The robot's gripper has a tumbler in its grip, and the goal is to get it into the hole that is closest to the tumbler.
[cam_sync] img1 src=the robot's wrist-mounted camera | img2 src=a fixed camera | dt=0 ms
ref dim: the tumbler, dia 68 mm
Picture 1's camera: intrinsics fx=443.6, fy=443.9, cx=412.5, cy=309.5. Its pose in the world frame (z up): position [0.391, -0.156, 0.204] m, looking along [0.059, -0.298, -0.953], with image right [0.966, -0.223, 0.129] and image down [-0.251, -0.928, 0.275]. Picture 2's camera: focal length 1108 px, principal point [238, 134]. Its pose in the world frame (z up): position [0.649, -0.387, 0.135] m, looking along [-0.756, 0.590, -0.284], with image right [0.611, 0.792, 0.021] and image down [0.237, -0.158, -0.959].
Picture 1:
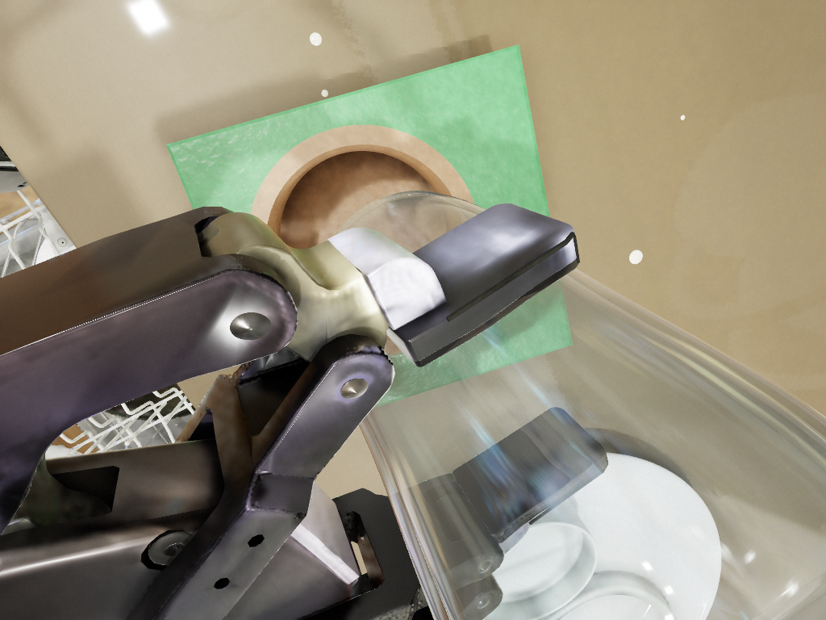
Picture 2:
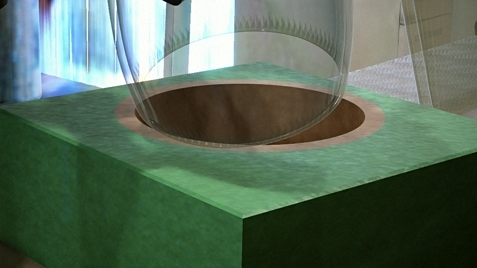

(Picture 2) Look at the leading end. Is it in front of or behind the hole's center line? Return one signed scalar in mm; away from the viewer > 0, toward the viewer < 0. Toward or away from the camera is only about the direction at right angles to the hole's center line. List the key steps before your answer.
Leading end at [240, 85], hole at [249, 111]
Gap along the axis ≈ 12.2 mm
Pushed straight in, it lands at [239, 124]
Its miss has a component of 13.5 px toward the viewer
Scale that way ≈ 0.89 px/mm
Offset = 13.5 / 0.89 = 15.2 mm
=> -15.2

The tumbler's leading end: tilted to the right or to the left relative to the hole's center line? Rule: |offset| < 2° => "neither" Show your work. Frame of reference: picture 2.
Leading end at [240, 85]
20 mm back along its center line: [233, 26]
If it were straight, that would be at [241, 18]
The difference has a component of 7.6 px to the left
At about 3.49 px/mm, that's 7.6 / 3.49 = 2.2 mm
Its rear end leans asin(2.2 / 20) = 6° that way, so its leading end points to the right
=> right

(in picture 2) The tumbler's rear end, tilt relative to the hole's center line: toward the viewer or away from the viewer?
toward
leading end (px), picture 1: [406, 281]
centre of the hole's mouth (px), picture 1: [368, 249]
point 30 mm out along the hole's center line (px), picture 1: [371, 264]
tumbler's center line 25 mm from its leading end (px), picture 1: [437, 317]
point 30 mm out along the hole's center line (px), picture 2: [252, 16]
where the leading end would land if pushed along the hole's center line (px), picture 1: [402, 274]

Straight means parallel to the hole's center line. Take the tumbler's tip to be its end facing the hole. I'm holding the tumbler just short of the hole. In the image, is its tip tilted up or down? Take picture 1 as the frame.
Up

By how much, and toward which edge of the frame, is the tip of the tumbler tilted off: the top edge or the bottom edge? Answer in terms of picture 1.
14° toward the top edge
